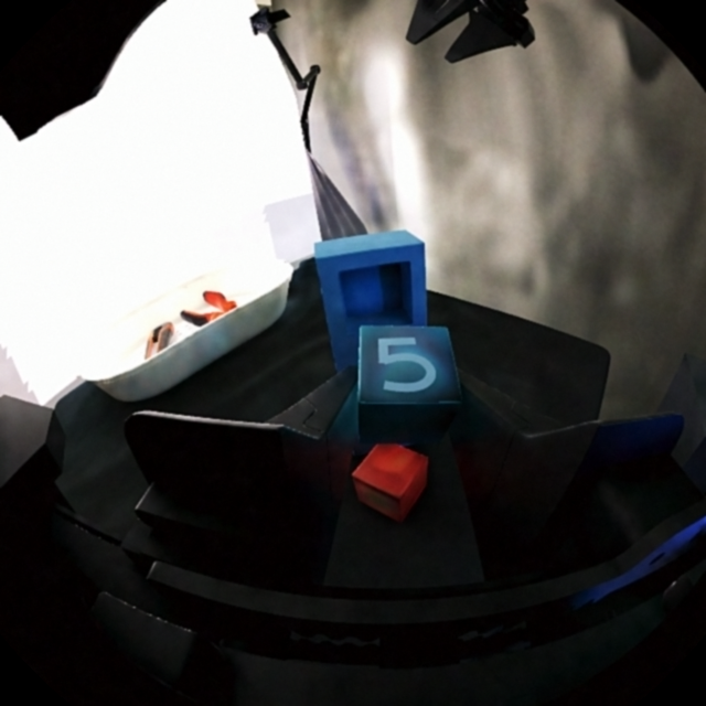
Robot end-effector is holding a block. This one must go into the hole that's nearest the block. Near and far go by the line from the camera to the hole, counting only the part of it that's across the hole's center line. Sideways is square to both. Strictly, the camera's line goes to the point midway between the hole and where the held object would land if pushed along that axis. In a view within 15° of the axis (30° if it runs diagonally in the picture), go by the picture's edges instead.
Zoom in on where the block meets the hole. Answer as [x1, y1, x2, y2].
[280, 180, 560, 460]
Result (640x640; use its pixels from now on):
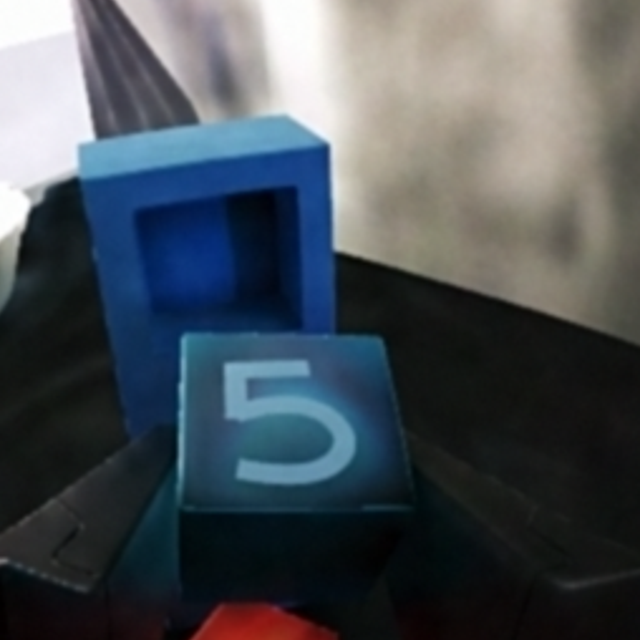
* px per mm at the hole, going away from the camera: 4.5
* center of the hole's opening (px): (223, 272)
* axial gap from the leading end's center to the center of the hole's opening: 36 mm
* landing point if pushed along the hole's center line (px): (229, 301)

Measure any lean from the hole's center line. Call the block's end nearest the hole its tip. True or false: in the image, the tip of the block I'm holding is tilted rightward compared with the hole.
True

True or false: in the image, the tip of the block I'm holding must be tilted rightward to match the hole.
False

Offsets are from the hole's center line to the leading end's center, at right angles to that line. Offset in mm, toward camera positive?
-7 mm

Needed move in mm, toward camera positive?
7 mm
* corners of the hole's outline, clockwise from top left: (131, 209), (297, 184), (303, 328), (154, 354)
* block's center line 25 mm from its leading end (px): (284, 533)
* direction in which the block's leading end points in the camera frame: [0.03, -0.77, 0.63]
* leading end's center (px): (274, 396)
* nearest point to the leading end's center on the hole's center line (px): (269, 361)

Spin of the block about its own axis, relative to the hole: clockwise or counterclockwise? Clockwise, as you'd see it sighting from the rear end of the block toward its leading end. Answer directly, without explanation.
clockwise

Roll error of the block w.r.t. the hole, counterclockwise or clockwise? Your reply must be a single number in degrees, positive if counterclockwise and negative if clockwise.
-5

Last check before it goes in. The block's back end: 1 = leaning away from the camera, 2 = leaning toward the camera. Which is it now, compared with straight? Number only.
1

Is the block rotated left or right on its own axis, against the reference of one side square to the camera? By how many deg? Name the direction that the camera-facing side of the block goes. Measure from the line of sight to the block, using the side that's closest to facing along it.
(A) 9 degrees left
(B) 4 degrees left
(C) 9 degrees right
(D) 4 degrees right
C
